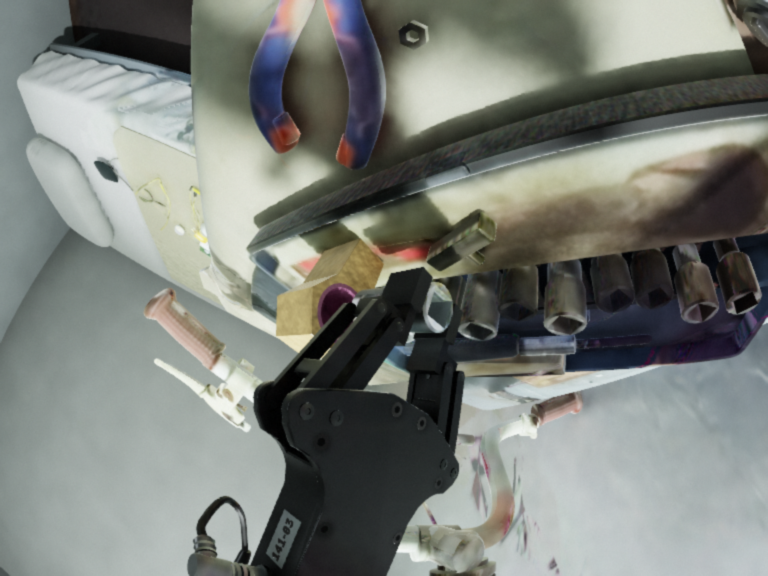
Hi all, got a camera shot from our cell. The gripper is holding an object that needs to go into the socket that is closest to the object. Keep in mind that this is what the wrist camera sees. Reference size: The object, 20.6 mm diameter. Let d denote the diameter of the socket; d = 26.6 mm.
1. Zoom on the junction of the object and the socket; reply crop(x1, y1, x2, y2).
crop(280, 250, 450, 420)
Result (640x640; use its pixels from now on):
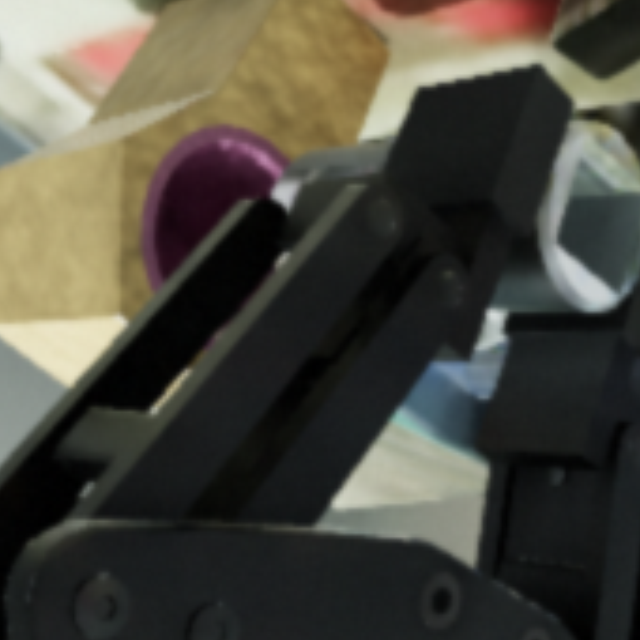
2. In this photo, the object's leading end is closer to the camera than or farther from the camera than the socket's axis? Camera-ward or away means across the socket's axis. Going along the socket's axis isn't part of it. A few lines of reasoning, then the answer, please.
Leading end at [323, 227], socket at [235, 241]
Gap along the axis ≈ 7.3 mm
Pushed straight in, it lands at [286, 232]
Its miss has a component of 51.4 px farther from the camera
Scale that way ≈ 5.53 px/mm
Offset = 51.4 / 5.53 = 9.3 mm
Answer: Farther
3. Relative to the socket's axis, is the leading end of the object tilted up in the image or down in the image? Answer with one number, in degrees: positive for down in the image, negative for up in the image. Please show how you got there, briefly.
Leading end at [323, 227]
30 mm back along its center line: [497, 220]
If it were straight, that would be at [505, 201]
The difference has a component of 17.8 px down in the image
At about 8.63 px/mm, that's 17.8 / 8.63 = 2.1 mm
Its back end leans asin(2.1 / 30) = 4° that way, so its leading end points up in the image
Answer: -4
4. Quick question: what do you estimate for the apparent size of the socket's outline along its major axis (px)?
204 px
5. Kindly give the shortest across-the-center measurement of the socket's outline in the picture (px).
153 px
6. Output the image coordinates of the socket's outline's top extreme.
[222, 140]
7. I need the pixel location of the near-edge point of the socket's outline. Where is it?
[155, 252]
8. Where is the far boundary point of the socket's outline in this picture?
[308, 231]
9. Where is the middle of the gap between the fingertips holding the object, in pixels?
[560, 154]
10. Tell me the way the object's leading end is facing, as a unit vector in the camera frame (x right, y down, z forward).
[-0.70, 0.07, 0.71]
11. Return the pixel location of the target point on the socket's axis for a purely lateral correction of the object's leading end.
[273, 236]
